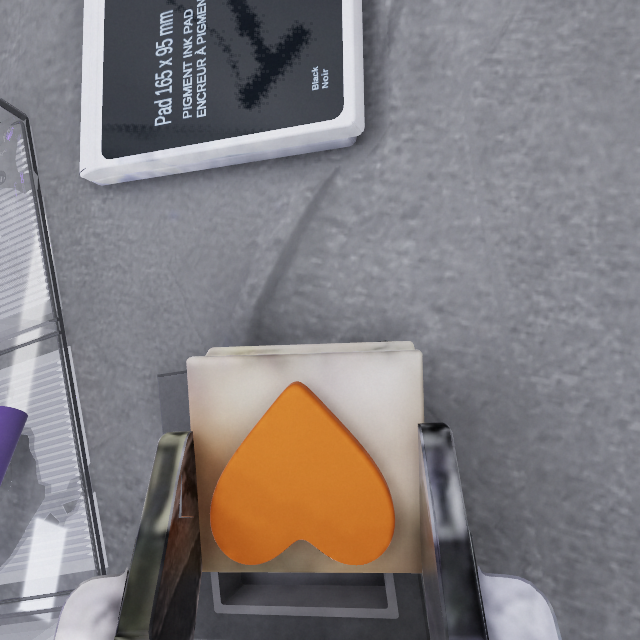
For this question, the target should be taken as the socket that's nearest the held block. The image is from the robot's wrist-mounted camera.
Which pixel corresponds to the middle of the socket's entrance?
(289, 517)
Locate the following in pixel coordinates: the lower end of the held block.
(314, 438)
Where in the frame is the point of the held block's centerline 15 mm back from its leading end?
(308, 460)
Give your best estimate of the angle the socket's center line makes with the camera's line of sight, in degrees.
29
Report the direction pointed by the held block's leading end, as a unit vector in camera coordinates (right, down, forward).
[0.08, -0.07, 0.99]
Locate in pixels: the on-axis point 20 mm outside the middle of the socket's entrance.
(259, 543)
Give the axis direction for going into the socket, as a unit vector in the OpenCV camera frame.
[0.32, 0.07, 0.95]
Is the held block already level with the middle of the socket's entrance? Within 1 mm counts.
No
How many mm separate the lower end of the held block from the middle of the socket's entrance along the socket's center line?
19.4 mm
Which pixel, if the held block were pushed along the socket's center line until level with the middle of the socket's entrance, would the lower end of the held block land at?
(336, 427)
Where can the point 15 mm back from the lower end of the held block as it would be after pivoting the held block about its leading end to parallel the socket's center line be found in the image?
(292, 450)
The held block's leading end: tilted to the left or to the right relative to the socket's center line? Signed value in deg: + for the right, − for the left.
-14
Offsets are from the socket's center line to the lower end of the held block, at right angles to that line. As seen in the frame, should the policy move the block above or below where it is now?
Below
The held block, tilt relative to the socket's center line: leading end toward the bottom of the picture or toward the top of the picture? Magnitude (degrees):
8 degrees up
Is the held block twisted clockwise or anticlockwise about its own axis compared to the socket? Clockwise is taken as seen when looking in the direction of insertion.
Clockwise
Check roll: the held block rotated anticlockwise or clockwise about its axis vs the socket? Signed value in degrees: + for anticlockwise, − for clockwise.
-7
